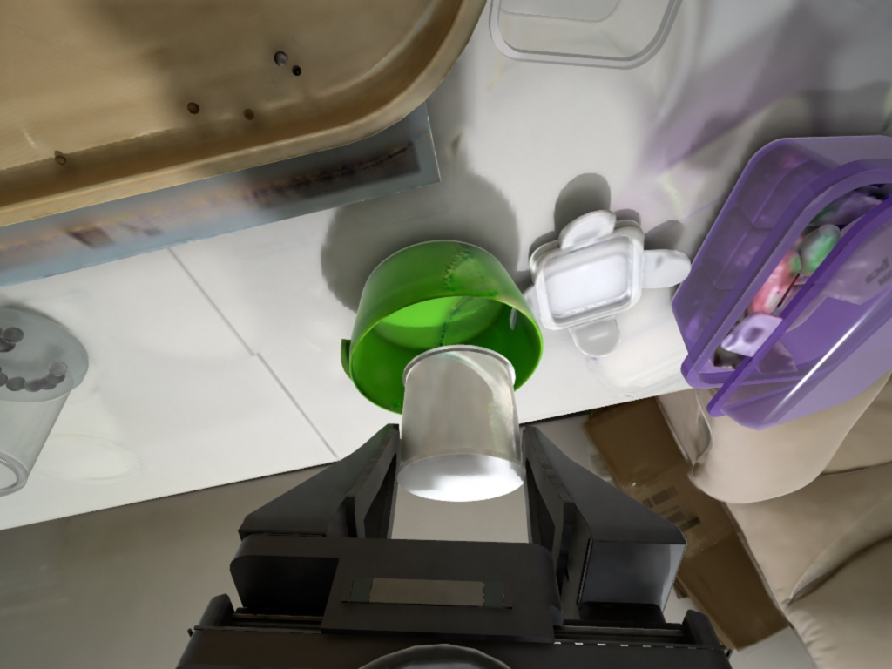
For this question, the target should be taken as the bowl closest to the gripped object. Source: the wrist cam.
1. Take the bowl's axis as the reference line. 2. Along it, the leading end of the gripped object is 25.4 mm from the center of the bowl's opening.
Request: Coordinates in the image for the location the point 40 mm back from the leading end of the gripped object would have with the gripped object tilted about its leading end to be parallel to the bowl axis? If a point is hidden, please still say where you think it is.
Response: [474, 461]

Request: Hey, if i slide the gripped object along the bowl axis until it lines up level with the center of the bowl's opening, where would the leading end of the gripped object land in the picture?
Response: [450, 334]

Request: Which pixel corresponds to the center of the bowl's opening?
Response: [448, 365]

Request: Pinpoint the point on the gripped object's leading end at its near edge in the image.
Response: [452, 344]

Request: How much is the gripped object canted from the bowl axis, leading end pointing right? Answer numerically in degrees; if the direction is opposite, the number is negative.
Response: 8

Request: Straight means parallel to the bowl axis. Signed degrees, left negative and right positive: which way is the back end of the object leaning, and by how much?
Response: -8°

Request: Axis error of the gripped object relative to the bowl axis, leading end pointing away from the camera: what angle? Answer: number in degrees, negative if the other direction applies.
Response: -3

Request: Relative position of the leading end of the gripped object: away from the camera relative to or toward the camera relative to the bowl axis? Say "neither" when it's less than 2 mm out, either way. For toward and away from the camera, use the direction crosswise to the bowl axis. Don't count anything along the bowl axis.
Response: toward

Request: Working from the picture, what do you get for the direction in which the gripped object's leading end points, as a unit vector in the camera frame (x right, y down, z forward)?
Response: [0.00, -0.79, 0.62]

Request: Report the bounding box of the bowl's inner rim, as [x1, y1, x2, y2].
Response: [352, 296, 540, 416]

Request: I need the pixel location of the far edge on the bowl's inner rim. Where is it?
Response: [457, 414]

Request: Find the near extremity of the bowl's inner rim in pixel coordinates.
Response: [435, 298]

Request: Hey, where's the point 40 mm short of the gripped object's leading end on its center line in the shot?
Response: [460, 465]

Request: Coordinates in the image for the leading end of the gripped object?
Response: [458, 377]

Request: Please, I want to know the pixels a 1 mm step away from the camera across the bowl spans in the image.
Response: 1.2

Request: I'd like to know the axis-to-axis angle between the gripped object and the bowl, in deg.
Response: 8°
